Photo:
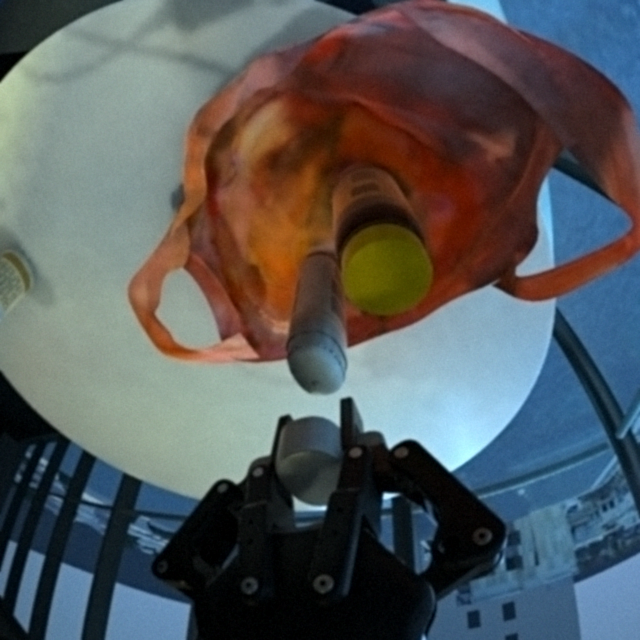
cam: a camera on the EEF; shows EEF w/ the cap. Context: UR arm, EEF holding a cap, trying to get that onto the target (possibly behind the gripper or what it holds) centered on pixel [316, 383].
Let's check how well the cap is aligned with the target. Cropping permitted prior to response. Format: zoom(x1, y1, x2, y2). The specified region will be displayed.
zoom(230, 340, 410, 520)
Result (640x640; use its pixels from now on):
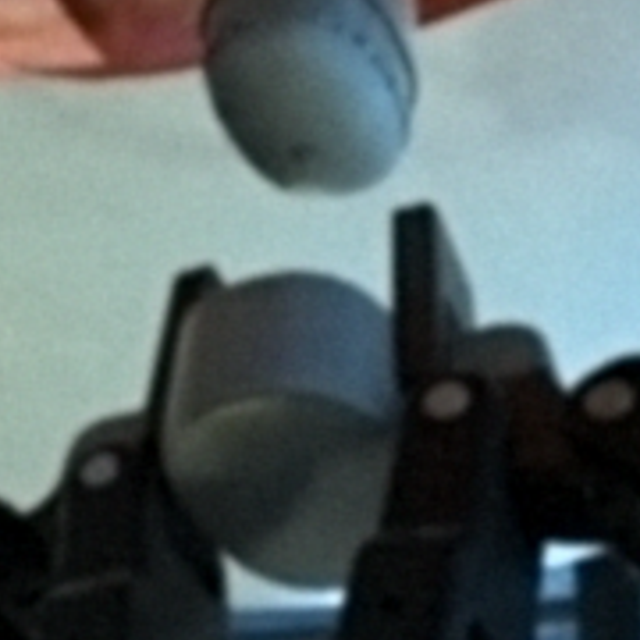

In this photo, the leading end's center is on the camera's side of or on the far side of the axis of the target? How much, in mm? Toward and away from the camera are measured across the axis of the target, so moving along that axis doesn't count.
Far side, 8 mm

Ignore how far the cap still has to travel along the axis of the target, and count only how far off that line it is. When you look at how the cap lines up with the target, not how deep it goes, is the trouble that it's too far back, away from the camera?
Yes

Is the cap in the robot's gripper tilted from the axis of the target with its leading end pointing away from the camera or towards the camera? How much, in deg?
Away, 16.7°

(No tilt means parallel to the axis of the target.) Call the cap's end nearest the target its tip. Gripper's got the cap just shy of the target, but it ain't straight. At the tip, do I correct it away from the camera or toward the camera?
Toward

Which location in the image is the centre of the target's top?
(305, 155)

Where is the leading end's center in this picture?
(312, 387)

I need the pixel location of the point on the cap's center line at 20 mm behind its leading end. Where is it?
(307, 499)

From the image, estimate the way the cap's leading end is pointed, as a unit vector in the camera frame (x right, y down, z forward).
[0.02, -0.40, 0.92]

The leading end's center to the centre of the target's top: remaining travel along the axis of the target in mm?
35 mm

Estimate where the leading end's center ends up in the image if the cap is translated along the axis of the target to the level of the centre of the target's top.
(320, 189)
